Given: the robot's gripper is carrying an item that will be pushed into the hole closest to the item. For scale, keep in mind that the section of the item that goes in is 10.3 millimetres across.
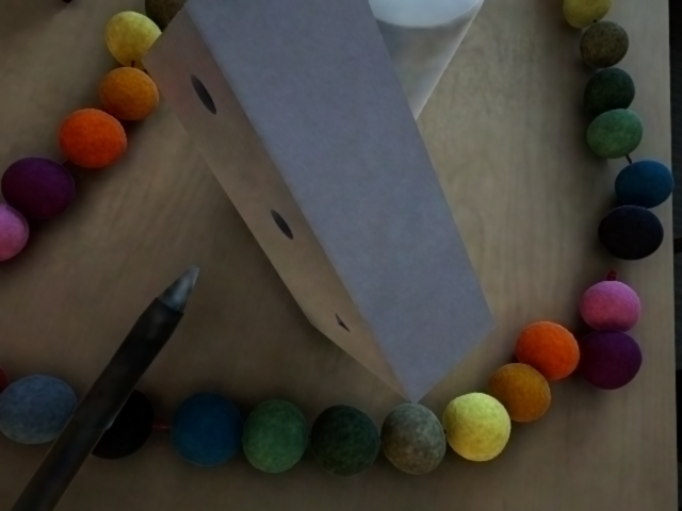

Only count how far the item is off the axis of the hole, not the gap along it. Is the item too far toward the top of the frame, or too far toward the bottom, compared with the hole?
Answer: Too far toward the top
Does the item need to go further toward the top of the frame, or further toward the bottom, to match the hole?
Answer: Further toward the bottom
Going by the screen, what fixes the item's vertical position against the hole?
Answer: Bring it lower
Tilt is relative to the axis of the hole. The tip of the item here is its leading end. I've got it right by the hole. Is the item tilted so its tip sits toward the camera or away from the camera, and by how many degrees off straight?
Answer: Tip toward the camera, 5.6°
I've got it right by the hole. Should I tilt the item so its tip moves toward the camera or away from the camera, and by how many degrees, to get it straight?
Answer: Tip away from the camera, 5.6°
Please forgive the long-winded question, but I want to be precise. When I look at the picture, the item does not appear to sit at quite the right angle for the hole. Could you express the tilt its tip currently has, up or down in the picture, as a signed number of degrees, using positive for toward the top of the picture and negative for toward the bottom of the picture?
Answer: +21.2°
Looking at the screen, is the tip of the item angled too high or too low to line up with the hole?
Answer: Too high
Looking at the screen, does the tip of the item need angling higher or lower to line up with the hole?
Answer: Lower
